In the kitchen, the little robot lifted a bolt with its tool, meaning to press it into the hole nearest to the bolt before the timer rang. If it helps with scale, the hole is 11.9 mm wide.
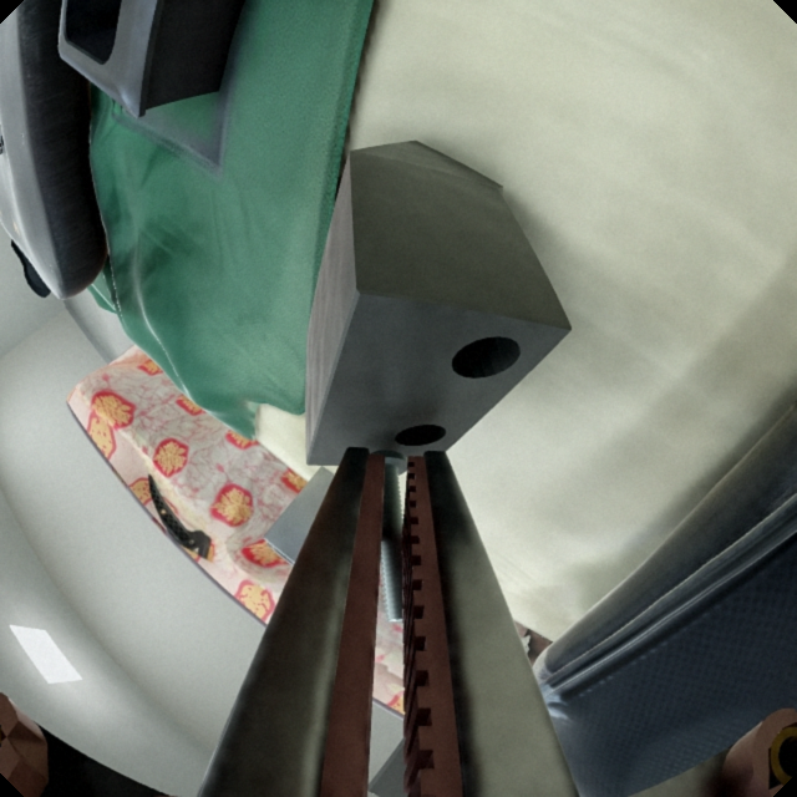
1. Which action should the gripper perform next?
Swing the bolt's back end 7° away from the camera, pivoting on its leading end. Shift the bolt 9.2 mm right and 1.7 mm toward the camera. Then guide it straight in.
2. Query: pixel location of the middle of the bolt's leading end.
(383, 455)
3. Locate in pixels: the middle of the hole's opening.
(420, 436)
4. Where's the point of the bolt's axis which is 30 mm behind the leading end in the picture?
(396, 585)
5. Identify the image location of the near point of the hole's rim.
(420, 425)
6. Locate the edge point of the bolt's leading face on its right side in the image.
(404, 453)
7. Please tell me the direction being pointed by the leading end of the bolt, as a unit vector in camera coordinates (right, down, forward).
[-0.11, -0.80, 0.59]
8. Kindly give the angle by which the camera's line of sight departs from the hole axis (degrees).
67°
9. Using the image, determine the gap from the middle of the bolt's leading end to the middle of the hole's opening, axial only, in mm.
3.0 mm
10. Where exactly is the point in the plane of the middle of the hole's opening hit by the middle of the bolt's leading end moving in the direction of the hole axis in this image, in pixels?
(382, 443)
